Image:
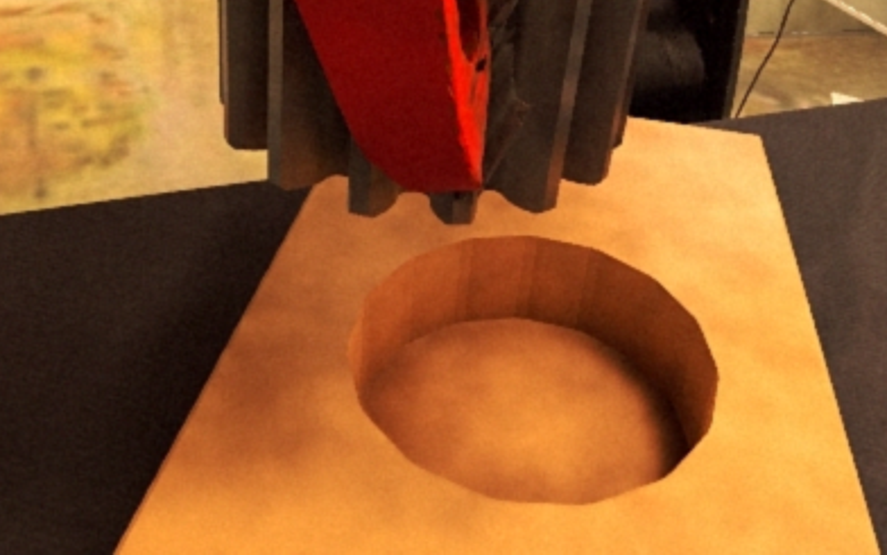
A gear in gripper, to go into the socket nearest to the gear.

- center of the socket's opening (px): (536, 346)
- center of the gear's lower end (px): (427, 114)
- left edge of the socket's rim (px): (351, 327)
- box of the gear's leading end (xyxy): [221, 36, 618, 228]
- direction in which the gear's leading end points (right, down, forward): [-0.15, 0.89, 0.44]
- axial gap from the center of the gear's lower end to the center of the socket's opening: 27.9 mm
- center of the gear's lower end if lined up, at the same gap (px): (568, 148)
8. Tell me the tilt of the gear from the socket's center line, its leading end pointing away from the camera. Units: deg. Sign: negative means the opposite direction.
-1.4
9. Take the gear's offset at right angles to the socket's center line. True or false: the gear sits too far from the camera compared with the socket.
True
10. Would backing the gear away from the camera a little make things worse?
Yes
